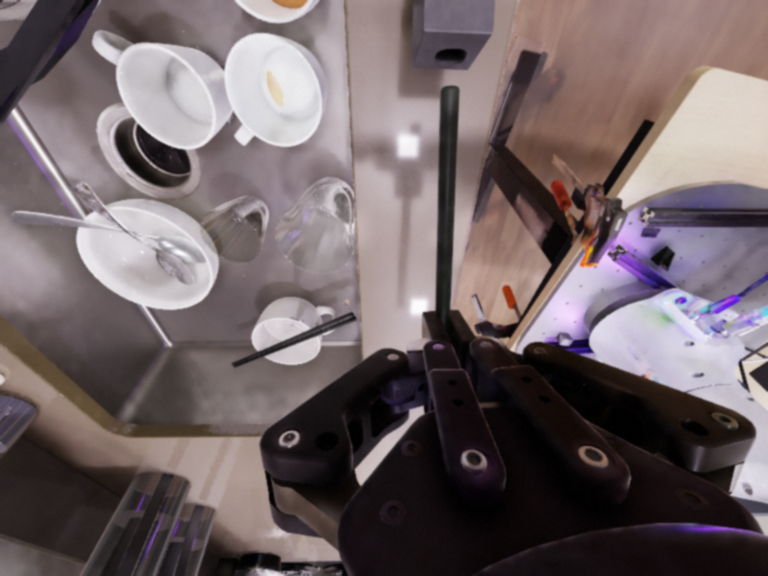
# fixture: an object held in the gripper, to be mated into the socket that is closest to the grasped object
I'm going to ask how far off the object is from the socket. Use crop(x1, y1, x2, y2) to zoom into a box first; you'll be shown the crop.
crop(350, 0, 560, 210)
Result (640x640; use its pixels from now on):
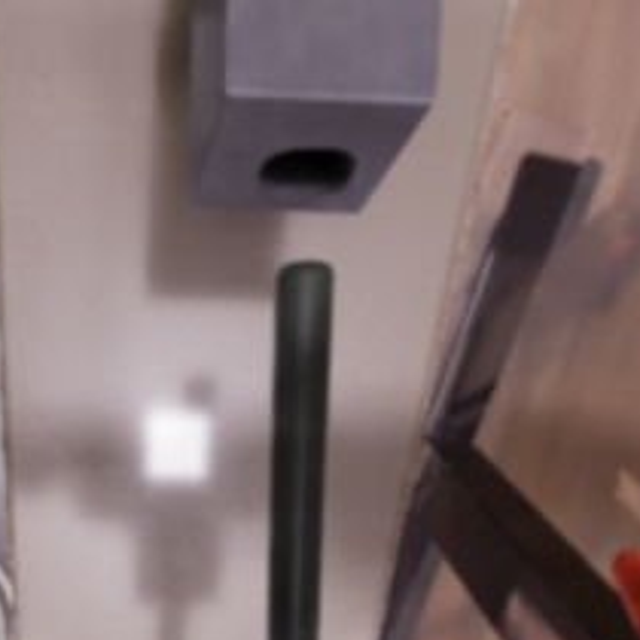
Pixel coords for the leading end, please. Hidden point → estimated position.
x=304, y=265
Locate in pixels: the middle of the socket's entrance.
x=305, y=174
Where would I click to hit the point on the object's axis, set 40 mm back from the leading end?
x=294, y=580
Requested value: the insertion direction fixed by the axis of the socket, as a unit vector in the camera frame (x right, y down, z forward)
[0.00, -0.98, -0.20]
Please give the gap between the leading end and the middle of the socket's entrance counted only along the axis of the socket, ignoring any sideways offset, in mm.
14.6 mm
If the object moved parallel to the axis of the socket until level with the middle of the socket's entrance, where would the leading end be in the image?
x=308, y=141
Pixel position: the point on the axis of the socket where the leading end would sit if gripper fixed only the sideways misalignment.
x=301, y=290
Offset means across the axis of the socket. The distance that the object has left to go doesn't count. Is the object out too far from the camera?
No
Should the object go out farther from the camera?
Yes
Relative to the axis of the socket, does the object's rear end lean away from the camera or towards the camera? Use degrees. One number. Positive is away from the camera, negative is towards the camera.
7
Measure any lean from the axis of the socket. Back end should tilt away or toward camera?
toward
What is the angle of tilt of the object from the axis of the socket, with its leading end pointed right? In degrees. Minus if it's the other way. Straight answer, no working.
-1
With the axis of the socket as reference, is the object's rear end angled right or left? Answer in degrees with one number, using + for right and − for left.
1
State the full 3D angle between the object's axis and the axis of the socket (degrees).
7°
